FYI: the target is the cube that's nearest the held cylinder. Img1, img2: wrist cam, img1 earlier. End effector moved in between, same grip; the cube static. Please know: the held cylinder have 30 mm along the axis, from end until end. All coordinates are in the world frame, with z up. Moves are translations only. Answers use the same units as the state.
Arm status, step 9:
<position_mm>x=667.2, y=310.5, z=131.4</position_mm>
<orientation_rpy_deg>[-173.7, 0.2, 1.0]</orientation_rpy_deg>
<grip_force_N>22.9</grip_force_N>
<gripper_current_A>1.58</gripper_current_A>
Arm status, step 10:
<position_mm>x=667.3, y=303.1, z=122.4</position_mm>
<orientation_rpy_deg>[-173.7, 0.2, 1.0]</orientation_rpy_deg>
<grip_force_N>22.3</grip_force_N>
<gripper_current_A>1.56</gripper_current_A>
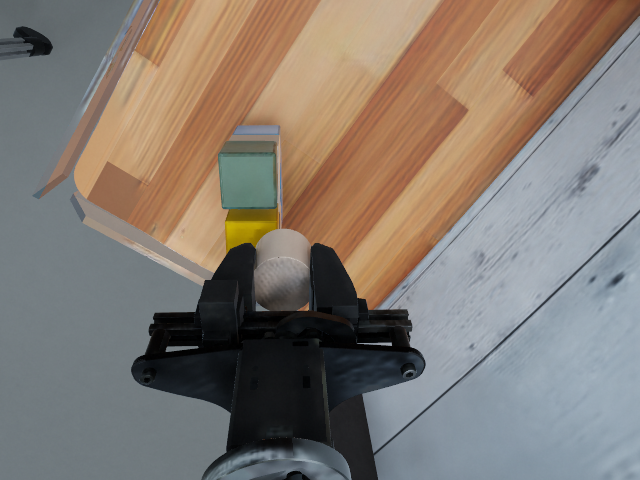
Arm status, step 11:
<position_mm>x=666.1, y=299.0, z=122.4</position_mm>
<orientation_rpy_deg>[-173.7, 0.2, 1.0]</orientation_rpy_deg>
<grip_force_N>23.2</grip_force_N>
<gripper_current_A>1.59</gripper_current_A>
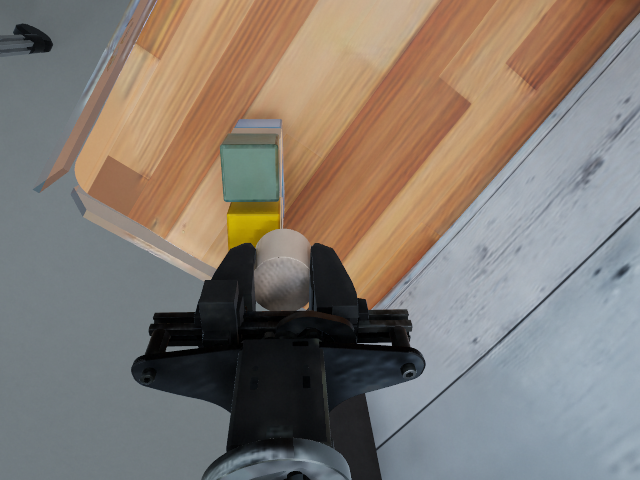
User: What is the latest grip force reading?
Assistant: 23.2 N
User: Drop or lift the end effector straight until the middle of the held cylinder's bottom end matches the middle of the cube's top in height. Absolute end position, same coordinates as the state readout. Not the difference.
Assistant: x=666.1, y=299.0, z=100.2
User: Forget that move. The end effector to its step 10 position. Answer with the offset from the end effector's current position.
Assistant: x=1.2, y=4.1, z=0.0
